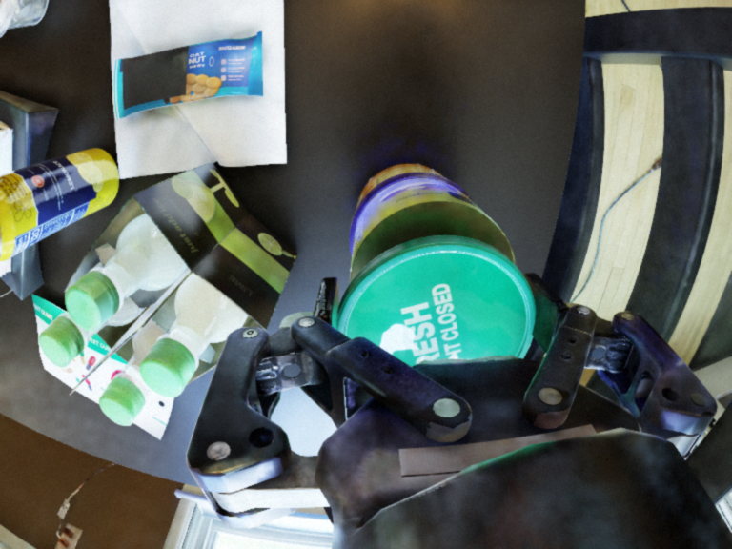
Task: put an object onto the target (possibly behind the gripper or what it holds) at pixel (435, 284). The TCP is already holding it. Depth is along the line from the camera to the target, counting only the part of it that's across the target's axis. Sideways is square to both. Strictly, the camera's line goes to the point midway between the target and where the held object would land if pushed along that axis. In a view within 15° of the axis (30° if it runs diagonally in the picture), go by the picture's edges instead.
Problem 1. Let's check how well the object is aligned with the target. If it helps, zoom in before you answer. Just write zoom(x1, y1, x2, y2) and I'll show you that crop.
zoom(250, 120, 600, 470)
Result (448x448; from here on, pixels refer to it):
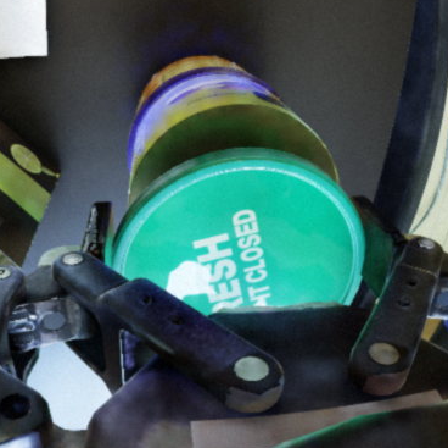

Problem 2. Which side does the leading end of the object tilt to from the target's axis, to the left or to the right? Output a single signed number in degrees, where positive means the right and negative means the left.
0

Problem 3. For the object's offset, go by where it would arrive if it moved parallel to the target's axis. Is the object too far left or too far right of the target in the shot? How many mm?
Left, 5.6 mm

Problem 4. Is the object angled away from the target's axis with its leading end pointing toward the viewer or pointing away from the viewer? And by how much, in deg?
0°

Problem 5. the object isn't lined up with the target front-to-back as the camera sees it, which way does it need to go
forward, toward the camera

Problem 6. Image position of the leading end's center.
x=239, y=270

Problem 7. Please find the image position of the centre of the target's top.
x=236, y=210

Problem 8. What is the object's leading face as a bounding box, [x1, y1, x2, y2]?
[109, 148, 359, 361]

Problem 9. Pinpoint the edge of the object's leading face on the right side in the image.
x=359, y=229

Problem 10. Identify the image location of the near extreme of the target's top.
x=203, y=109

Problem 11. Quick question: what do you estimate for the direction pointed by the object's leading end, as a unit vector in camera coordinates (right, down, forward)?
[0.00, -0.43, 0.90]

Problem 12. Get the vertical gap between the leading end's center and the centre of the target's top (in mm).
27.1 mm

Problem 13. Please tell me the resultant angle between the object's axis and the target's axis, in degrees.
0°
